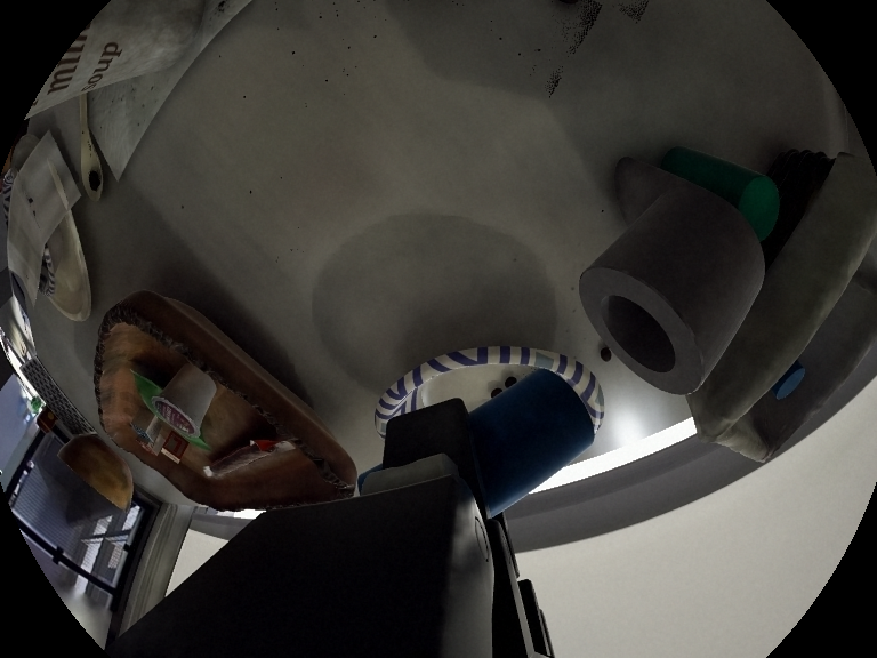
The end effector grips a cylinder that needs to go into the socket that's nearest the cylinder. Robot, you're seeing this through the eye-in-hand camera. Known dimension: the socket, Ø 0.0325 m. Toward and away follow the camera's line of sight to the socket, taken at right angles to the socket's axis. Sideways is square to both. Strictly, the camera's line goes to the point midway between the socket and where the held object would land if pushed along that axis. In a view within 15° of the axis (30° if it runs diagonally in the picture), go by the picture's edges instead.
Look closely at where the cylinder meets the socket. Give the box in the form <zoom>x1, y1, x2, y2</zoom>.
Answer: <zoom>460, 210, 740, 490</zoom>
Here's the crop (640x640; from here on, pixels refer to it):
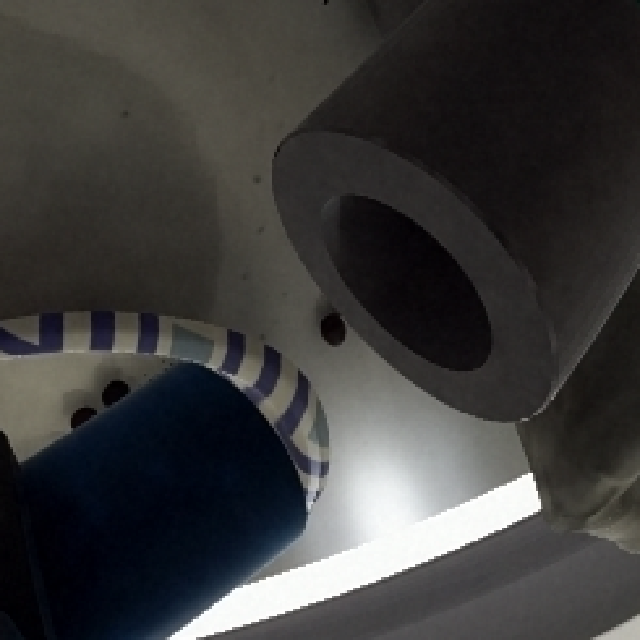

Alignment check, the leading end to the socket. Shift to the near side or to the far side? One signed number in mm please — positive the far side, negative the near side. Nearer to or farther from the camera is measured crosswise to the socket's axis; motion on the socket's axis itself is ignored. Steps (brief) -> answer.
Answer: Leading end at (233, 453), socket at (402, 286)
Gap along the axis ≈ 33.9 mm
Pushed straight in, it lands at (401, 283)
Its miss has a component of 1.1 px to the near side
Scale that way ≈ 3.05 px/mm
Offset = 1.1 / 3.05 = 0.4 mm
Answer: 0.4

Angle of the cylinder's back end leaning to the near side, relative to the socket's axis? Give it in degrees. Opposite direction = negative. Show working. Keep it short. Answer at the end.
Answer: If it were straight, the cylinder would be seen about 82° from end-on
It's seen about 67° from end-on
Its back end leans 82 - 67 = 15° to the near side, so its leading end points to the far side
Answer: 15

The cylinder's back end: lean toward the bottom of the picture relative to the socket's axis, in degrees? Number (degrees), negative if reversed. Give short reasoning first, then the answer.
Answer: Leading end at (233, 453)
20 mm back along its center line: (110, 540)
If it were straight, that would be at (117, 554)
The difference has a component of 14.1 px toward the top of the picture
At about 7.69 px/mm, that's 14.1 / 7.69 = 1.8 mm
Its back end leans asin(1.8 / 20) = 5° that way, so its leading end points toward the bottom of the picture
Answer: -5
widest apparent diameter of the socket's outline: 225 px
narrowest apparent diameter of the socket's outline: 100 px
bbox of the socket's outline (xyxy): [320, 195, 492, 371]
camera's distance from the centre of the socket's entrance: 10.9 cm
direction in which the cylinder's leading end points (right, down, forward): [0.86, -0.47, 0.20]
